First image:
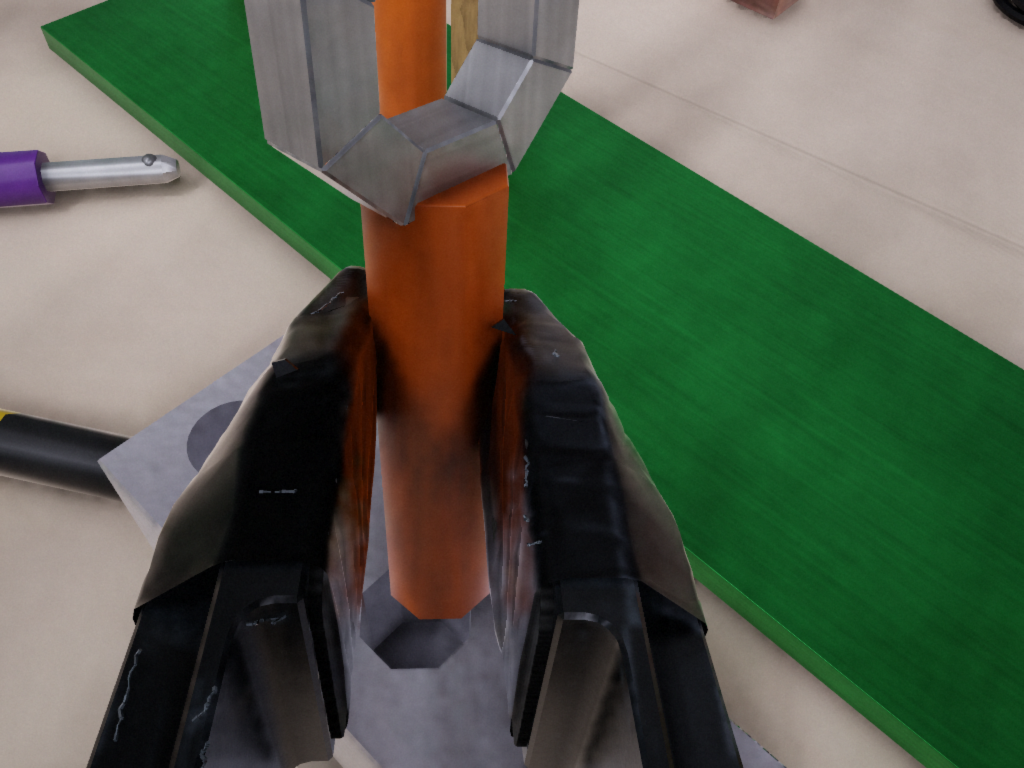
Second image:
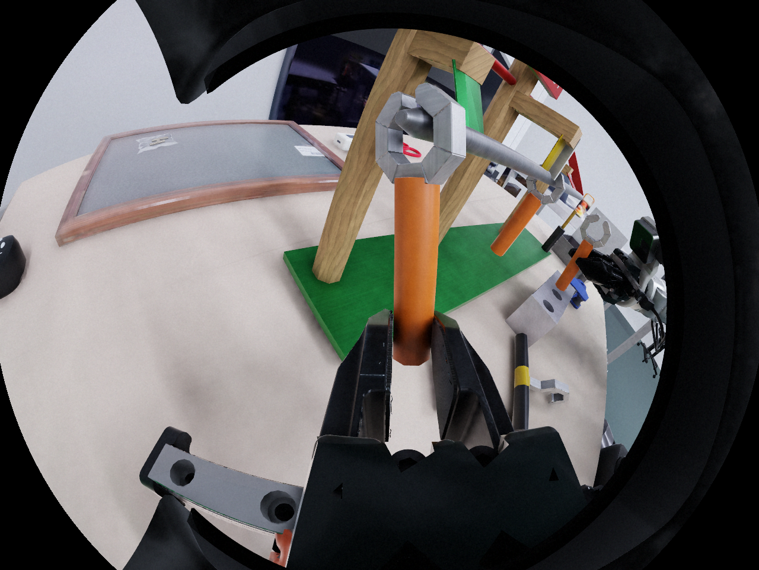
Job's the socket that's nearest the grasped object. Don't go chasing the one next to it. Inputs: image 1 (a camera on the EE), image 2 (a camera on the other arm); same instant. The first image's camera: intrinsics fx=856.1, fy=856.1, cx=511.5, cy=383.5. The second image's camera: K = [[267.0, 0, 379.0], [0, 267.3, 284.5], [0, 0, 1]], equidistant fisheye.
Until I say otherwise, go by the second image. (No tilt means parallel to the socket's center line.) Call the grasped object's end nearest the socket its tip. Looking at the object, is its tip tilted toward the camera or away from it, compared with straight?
away

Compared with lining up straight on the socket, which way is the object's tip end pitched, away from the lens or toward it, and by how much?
Away from the lens, 10°

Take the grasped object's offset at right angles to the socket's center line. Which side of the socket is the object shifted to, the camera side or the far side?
The far side, 1.4 mm.

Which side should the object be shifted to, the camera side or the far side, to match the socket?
The camera side, 1.4 mm.

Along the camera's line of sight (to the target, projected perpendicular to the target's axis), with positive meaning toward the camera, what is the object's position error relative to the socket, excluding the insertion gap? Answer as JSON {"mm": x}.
{"mm": -1.4}

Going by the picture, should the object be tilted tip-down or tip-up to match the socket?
tip-up

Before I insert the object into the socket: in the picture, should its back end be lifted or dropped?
Dropped

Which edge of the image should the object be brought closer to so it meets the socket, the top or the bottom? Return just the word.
bottom

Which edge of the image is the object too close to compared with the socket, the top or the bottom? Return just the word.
top

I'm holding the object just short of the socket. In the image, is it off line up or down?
up
